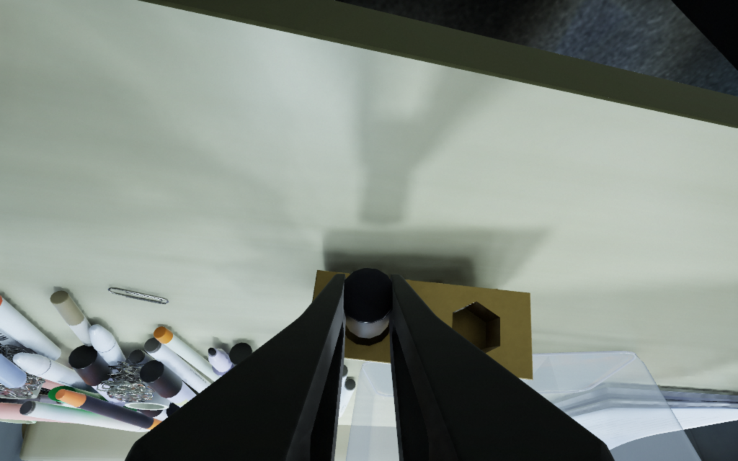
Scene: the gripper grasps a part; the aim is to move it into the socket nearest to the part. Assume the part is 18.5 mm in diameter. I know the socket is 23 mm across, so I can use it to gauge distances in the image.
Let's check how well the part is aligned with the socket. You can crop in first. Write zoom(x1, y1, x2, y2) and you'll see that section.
zoom(330, 260, 450, 380)
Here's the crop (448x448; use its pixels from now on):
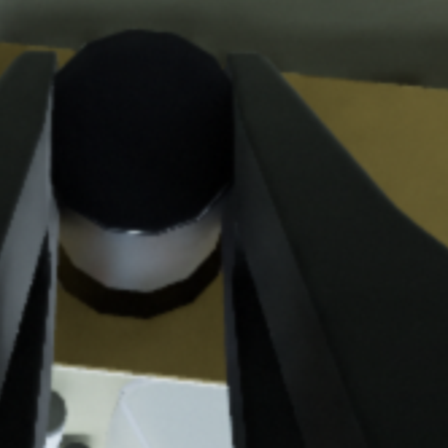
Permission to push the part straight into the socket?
Yes. It's lined up and straight, so push it straight in.
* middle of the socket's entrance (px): [135, 210]
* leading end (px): [138, 201]
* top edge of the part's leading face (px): [138, 113]
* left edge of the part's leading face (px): [49, 201]
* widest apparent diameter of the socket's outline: 211 px
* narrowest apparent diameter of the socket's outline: 204 px
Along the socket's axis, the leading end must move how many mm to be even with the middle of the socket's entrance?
Can't tell exactly when looking along the axis: roughly 1 to 18 mm. A look from the side would help.
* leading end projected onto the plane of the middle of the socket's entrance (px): [138, 210]
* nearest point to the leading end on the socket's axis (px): [135, 201]
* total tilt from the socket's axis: 1°
